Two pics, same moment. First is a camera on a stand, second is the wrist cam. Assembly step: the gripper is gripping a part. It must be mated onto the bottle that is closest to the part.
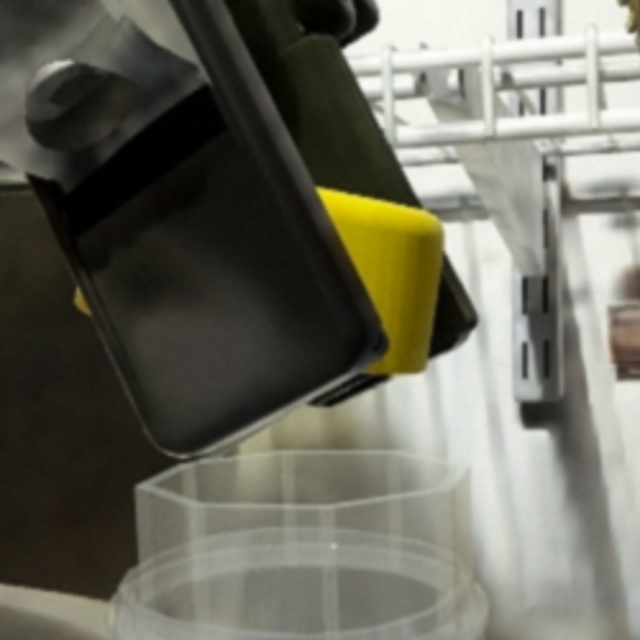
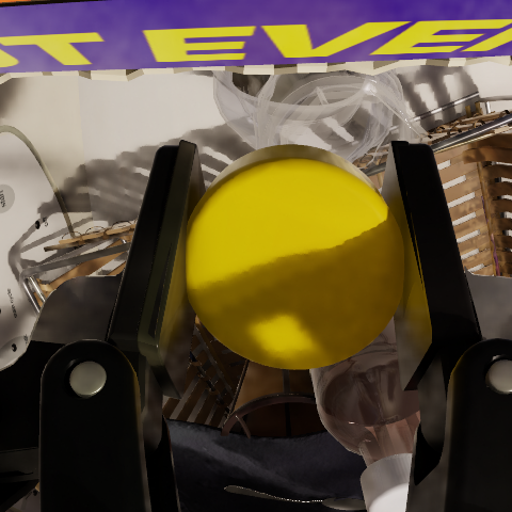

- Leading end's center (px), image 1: (250,339)
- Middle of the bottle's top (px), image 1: (304,474)
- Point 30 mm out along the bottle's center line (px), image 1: (290,138)
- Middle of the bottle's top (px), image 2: (356,169)
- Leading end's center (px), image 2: (294,243)
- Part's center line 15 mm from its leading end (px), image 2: (293,269)
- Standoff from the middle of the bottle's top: 11 mm
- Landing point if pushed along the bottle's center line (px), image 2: (290,216)
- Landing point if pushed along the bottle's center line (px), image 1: (256,450)
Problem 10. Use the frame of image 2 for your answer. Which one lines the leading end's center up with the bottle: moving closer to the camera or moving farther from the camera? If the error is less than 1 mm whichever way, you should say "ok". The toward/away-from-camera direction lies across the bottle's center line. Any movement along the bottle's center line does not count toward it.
Closer
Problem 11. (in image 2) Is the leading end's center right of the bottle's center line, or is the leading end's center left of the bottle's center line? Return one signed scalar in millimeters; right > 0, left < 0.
-15
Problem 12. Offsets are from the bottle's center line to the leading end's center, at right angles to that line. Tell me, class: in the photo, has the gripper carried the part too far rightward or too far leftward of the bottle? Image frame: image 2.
It has carried it too far leftward.
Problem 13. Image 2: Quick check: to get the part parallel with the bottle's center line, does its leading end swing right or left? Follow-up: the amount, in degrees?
0°
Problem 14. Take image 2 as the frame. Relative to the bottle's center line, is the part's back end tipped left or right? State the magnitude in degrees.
0°
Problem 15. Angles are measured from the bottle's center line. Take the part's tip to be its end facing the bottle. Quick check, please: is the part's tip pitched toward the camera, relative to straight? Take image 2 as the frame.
No
